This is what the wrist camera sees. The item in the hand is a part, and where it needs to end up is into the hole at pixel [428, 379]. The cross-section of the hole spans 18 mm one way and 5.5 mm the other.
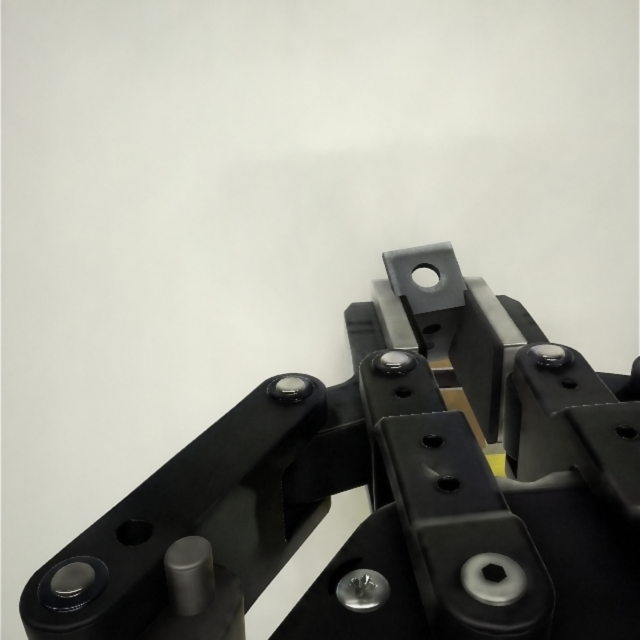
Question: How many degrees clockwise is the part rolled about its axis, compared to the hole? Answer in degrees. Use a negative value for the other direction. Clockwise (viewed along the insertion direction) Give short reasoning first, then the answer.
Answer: Across its leading end, its midline runs from [388, 364] to [450, 353]
Matched to the hole, that would run from [387, 359] to [451, 357]
So it's rolled about 9° anticlockwise
Answer: -9
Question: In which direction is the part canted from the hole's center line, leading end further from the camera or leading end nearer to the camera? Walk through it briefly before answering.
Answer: If it were straight, the part would be seen about 21° from end-on
It's seen about 27° from end-on
Its tail end leans 27 - 21 = 6° further from the camera, so its leading end points nearer to the camera
Answer: Nearer
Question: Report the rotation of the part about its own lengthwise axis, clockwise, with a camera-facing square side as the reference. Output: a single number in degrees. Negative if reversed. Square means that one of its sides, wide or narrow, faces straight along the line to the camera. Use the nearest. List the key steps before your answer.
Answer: Across its leading end, its midline runs from [388, 364] to [450, 353]
Square to the camera, that would run from [388, 349] to [450, 367]
So it's rolled about 30° anticlockwise
Answer: -30
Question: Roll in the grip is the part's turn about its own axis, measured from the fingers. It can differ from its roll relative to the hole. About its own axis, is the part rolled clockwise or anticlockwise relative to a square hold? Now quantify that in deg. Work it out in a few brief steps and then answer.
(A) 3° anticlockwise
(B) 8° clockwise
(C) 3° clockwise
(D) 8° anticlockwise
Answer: Across its leading end, its midline runs from [388, 364] to [450, 353]
Square in the fingers, that would run from [387, 360] to [451, 356]
So it's rolled about 8° anticlockwise
Answer: D
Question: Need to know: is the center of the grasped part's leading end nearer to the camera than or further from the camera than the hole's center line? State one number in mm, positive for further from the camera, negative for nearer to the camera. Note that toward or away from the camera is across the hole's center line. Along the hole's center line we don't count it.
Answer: -6.0
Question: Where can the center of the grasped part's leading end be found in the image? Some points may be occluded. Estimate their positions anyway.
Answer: [419, 358]
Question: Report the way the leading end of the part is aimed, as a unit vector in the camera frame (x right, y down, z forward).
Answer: [-0.01, 0.48, 0.88]
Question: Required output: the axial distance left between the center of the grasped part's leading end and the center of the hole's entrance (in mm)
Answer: 29.7 mm
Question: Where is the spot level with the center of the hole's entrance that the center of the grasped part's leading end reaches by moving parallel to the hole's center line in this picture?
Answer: [409, 394]
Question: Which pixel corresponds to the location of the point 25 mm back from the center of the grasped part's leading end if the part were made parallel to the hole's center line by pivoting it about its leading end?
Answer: [431, 318]
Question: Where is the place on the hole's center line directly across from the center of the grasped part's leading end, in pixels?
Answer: [442, 342]
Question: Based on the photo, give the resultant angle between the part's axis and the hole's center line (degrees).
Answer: 6°
